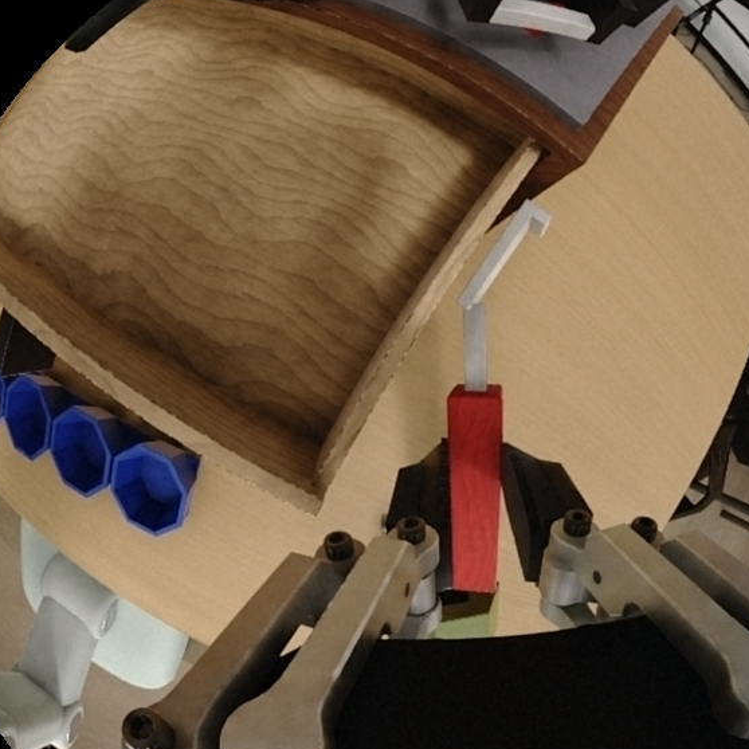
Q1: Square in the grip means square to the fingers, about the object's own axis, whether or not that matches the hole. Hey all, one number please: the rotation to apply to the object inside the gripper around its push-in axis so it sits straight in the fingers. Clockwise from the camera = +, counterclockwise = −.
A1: -10°
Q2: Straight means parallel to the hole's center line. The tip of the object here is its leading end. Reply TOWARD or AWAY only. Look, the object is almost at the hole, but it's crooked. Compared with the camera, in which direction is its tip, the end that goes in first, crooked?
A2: AWAY
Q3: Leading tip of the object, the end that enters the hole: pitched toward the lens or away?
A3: Away
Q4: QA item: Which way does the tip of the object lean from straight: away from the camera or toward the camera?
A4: The tip leans 6° away from the camera.
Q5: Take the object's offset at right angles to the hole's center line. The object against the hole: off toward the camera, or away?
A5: toward the camera
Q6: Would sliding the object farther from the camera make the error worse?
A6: No
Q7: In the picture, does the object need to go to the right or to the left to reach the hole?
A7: It needs to go to the left.
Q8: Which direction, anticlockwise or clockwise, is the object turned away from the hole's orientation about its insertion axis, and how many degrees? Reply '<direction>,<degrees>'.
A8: clockwise,22
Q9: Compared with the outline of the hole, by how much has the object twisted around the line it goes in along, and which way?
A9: Clockwise, 22°.
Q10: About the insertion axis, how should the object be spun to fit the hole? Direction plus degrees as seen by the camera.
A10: CCW 22°
